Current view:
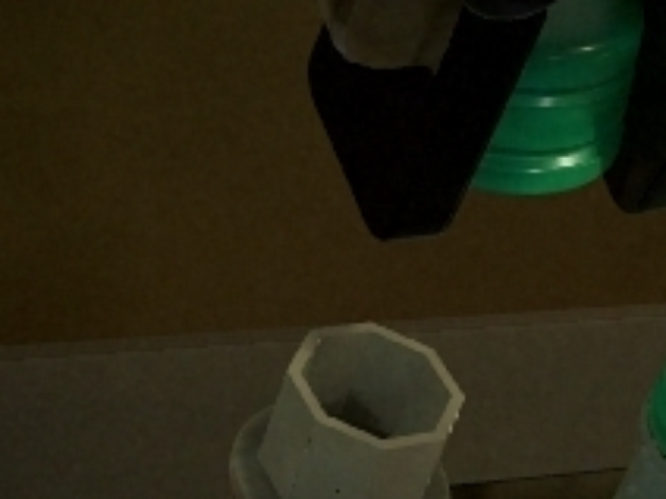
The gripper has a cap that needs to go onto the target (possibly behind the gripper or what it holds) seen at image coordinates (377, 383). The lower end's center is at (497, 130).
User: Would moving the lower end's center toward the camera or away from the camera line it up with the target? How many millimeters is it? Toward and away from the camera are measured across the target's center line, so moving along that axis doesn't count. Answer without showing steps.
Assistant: 3.4 mm toward
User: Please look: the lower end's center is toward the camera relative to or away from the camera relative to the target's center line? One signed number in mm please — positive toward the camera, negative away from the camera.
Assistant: -3.4
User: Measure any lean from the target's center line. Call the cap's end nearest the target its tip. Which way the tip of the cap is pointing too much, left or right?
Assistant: It points too much to the right.
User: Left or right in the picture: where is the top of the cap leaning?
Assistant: Left
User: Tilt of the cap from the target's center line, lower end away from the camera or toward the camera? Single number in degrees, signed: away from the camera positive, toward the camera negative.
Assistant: -4
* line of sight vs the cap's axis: 60 degrees
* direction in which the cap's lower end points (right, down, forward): [-0.18, 0.79, 0.58]
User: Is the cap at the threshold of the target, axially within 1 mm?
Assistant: no
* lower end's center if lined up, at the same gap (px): (469, 140)
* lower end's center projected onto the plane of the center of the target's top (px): (403, 372)
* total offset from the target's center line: 4.1 mm
